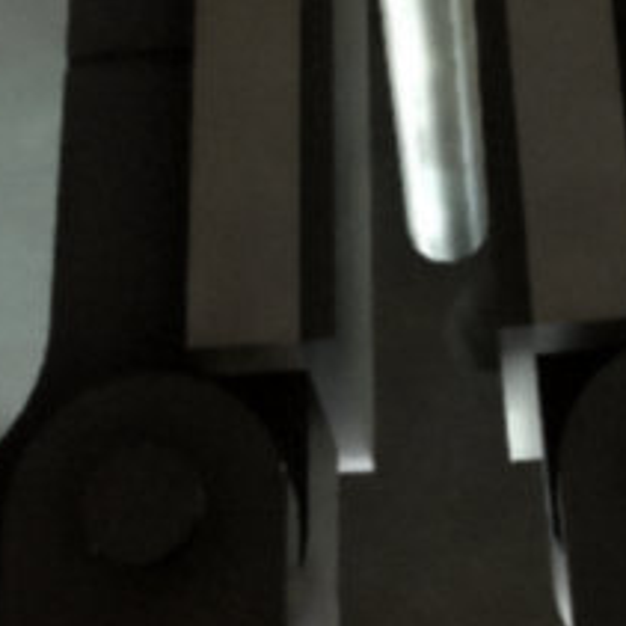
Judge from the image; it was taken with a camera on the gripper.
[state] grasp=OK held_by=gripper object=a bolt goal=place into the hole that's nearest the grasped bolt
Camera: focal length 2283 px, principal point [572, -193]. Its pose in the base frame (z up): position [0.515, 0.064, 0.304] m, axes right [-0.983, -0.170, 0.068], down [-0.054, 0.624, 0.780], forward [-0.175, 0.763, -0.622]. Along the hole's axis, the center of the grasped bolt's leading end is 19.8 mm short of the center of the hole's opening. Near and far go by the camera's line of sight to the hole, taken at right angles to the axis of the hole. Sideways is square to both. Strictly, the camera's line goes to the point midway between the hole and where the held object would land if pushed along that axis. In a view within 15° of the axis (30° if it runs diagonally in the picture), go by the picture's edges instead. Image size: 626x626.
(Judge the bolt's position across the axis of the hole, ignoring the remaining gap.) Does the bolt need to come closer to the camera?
No.

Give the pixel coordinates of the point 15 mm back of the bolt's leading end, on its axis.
[437, 118]

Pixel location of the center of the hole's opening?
[497, 322]

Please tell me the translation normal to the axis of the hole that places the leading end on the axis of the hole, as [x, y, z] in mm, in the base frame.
[0.1, 0.0, -1.6]

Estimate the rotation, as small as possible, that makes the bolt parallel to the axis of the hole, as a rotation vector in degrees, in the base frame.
[-1, 0, 9]

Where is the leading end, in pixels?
[448, 226]

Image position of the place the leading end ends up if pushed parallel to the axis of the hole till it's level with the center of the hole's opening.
[499, 340]

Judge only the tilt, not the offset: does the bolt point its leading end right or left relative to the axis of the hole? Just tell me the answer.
left

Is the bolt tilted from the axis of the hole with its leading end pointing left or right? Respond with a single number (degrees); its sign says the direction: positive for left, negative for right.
9

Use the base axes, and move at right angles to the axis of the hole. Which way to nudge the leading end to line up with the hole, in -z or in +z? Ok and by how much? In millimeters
1.6 mm -z

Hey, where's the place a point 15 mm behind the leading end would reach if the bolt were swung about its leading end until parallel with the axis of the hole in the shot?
[403, 125]
